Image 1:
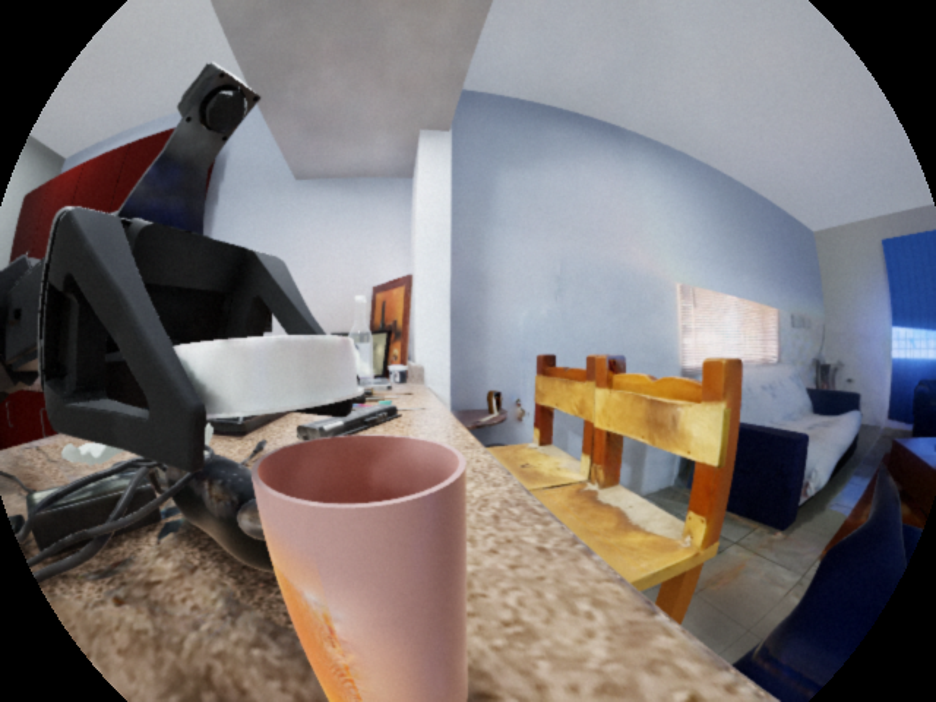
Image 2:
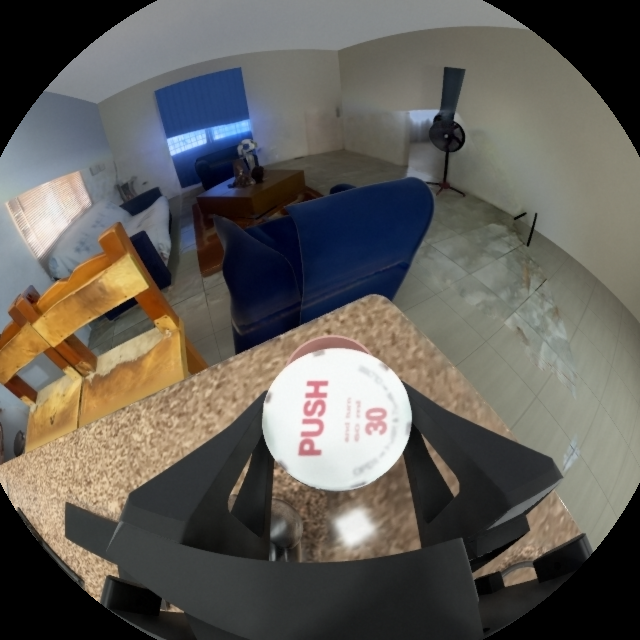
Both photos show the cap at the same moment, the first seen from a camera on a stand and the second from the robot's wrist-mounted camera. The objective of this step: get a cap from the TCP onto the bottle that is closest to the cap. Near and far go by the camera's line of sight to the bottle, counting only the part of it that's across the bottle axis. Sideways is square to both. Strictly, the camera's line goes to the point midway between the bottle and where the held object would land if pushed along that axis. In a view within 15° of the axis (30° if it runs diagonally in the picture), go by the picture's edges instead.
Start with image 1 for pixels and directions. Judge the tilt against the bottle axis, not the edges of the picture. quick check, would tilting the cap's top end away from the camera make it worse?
yes

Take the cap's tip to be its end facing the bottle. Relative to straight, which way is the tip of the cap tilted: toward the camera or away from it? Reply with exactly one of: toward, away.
toward

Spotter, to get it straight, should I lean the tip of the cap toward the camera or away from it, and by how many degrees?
Away from the camera, 2°

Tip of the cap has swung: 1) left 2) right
2

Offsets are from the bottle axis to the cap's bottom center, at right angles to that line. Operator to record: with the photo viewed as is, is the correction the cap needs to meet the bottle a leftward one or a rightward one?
Rightward

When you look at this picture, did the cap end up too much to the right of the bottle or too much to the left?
left

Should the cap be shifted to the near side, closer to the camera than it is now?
Yes

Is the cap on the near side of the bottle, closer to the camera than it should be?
No

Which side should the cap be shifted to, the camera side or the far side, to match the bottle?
The camera side, 19 mm.
